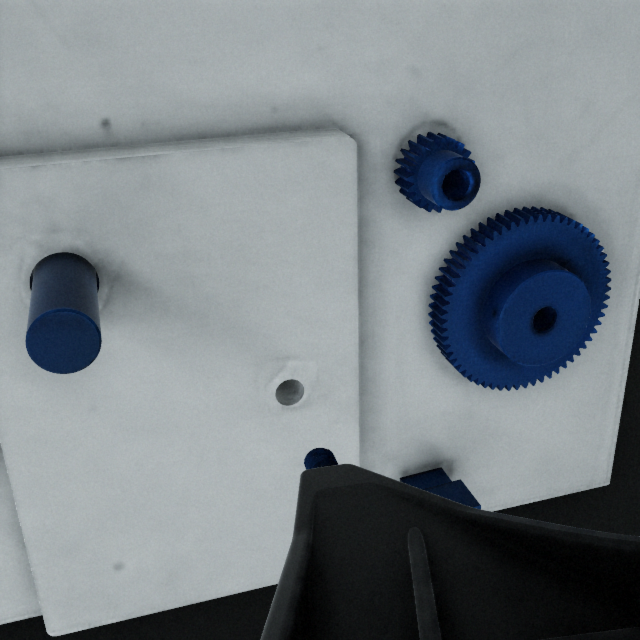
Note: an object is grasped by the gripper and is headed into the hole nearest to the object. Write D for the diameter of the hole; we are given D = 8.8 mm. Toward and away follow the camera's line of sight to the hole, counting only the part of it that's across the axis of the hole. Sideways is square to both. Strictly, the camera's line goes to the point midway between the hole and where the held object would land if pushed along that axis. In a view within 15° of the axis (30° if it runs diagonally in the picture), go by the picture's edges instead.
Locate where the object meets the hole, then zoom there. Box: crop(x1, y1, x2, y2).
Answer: crop(220, 350, 390, 520)
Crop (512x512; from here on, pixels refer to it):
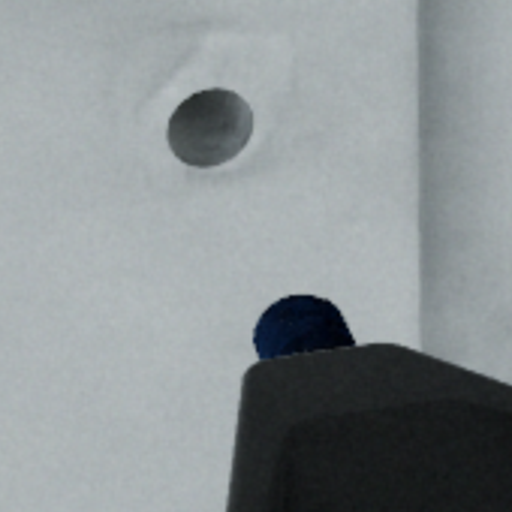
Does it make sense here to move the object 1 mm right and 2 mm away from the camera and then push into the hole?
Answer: Not yet. Swing the object's rear end 2.0 deg right and 8.6 deg away from the camera, pivoting on its leading end. Then make that move, and slide it straight in.
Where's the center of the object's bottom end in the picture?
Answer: (299, 333)
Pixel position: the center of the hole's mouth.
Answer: (210, 128)
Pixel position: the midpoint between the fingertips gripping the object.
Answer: (343, 429)
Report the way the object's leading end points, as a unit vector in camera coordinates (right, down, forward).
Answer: [-0.20, -0.29, 0.94]
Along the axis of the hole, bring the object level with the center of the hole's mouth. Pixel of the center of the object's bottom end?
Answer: (190, 119)
